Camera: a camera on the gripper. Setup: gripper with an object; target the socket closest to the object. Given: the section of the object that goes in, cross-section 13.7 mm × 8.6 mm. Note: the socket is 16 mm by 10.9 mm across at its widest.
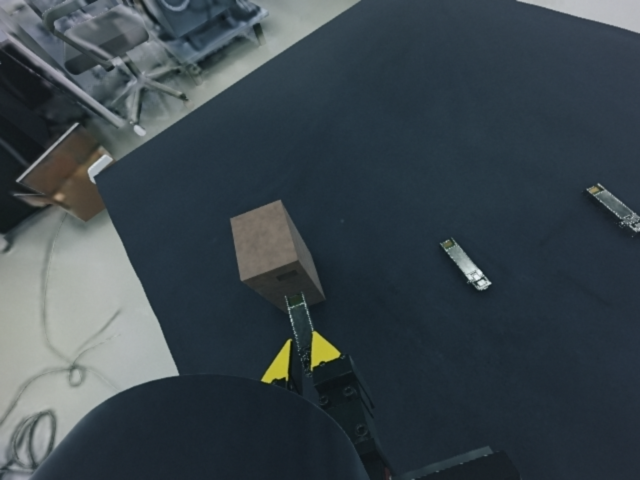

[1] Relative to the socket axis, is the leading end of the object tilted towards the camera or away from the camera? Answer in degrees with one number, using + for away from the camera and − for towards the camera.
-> 3
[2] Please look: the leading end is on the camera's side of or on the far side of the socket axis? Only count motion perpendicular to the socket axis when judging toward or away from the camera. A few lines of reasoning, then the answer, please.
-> Leading end at (294, 294), socket at (287, 275)
Gap along the axis ≈ 12.9 mm
Pushed straight in, it lands at (290, 279)
Its miss has a component of 4.2 px away from the camera
Scale that way ≈ 0.53 px/mm
Offset = 4.2 / 0.53 = 7.9 mm
Answer: far side
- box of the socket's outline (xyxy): [275, 269, 299, 281]
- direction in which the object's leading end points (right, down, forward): [-0.29, -0.80, 0.53]
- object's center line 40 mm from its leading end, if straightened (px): (309, 348)
